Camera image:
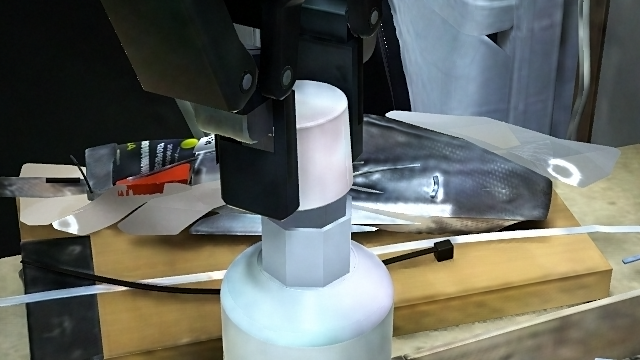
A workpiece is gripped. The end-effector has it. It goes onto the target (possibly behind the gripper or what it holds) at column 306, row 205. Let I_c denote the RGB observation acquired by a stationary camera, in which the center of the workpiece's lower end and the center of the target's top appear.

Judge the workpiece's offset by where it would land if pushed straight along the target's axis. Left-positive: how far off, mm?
3 mm
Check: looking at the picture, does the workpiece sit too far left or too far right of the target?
Too far left
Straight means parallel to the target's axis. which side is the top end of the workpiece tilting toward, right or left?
left
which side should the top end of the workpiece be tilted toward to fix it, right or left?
right
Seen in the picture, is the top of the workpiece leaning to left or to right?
left
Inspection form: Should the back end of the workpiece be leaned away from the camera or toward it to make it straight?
The back end should be leaned 6.2° toward the camera.
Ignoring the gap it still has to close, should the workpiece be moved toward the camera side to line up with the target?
Yes
